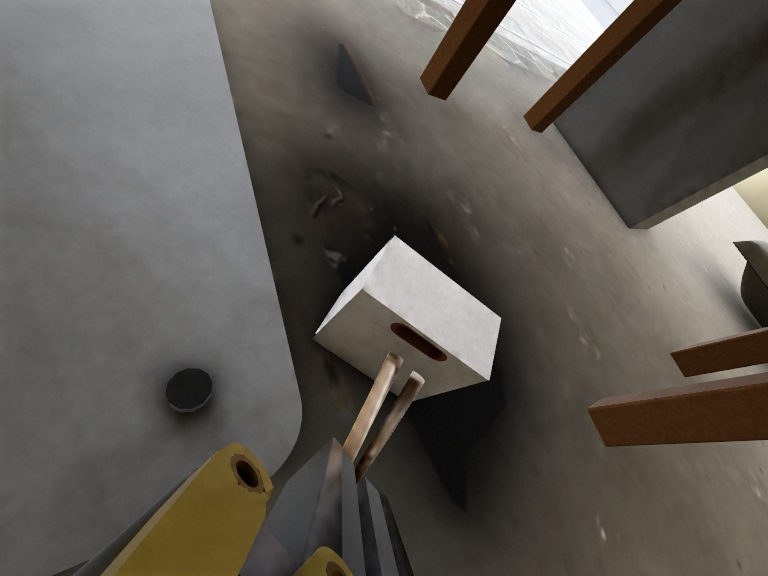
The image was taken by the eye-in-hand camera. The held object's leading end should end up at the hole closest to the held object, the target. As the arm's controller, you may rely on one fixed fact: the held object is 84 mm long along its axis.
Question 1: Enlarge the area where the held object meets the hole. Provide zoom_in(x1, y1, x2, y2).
zoom_in(330, 270, 550, 490)
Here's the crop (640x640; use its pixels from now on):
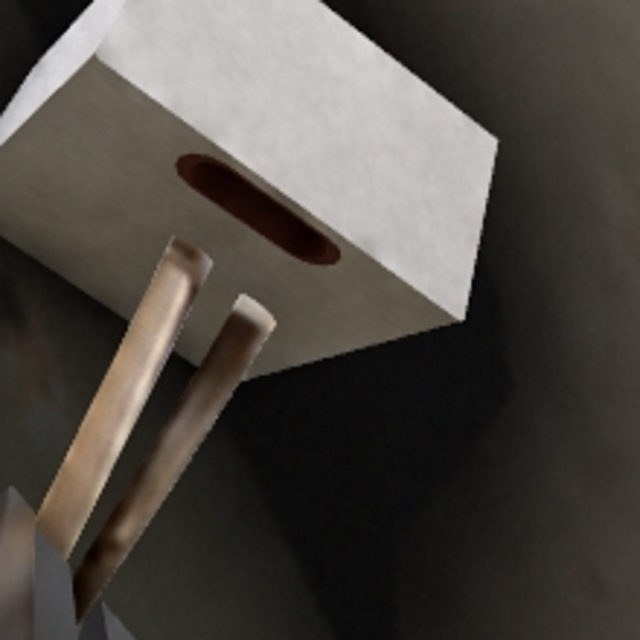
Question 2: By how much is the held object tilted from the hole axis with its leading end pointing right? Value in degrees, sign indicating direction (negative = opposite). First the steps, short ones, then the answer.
Leading end at (226, 276)
30 mm back along its center line: (134, 445)
If it were straight, that would be at (156, 456)
The difference has a component of 24.6 px left
At about 7.19 px/mm, that's 24.6 / 7.19 = 3.4 mm
Its rear end leans asin(3.4 / 30) = 7° that way, so its leading end points right
Answer: 7
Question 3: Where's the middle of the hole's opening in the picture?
(257, 211)
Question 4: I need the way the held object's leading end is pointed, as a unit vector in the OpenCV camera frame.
[0.48, -0.65, 0.59]
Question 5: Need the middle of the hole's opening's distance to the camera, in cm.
15.6 cm
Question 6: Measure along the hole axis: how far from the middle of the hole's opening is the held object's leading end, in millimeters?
12.3 mm
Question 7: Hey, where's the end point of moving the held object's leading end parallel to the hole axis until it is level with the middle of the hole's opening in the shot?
(250, 214)
